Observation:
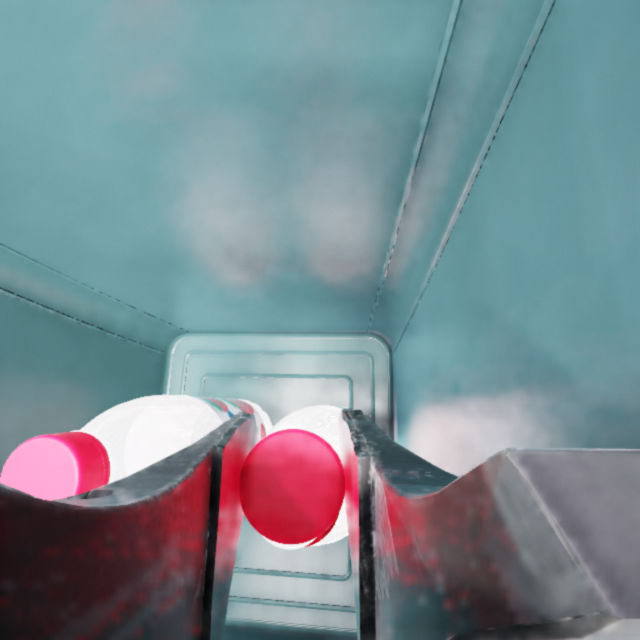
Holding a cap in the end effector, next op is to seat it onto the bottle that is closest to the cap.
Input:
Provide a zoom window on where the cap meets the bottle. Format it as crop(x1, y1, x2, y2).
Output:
crop(150, 350, 360, 560)
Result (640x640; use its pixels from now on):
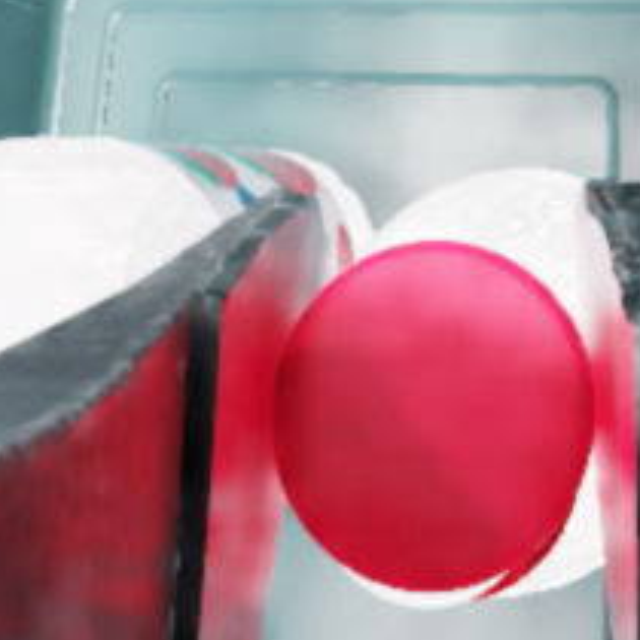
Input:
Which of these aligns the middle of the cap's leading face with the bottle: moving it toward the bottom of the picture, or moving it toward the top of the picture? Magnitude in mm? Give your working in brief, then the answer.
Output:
Leading end at (443, 399), bottle at (424, 481)
Gap along the axis ≈ 3.2 mm
Pushed straight on, it lands at (448, 394)
Its miss has a component of 87.6 px toward the top of the picture
Scale that way ≈ 10.1 px/mm
Offset = 87.6 / 10.1 = 8.7 mm
So: 8.7 mm down
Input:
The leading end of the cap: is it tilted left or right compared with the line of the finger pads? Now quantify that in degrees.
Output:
1 degree right
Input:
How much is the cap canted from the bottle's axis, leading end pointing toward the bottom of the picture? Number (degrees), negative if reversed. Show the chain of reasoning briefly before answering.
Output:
Leading end at (443, 399)
10 mm back along its center line: (434, 407)
If it were straight, that would be at (424, 417)
The difference has a component of 10.8 px toward the top of the picture
At about 11.09 px/mm, that's 10.8 / 11.09 = 1.0 mm
Its rear end leans asin(1.0 / 10) = 6° that way, so its leading end points toward the bottom of the picture
So: 6
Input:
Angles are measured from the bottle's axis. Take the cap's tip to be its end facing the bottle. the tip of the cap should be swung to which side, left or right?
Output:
right
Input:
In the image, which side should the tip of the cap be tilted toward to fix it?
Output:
Right
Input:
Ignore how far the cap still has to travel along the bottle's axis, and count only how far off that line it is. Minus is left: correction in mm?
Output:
-2.5 mm
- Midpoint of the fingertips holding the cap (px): (444, 156)
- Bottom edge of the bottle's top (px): (422, 611)
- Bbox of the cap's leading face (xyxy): [292, 242, 594, 569]
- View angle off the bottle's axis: 17 degrees
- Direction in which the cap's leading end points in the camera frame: [0.03, 0.31, 0.95]
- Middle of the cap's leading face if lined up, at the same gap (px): (418, 488)
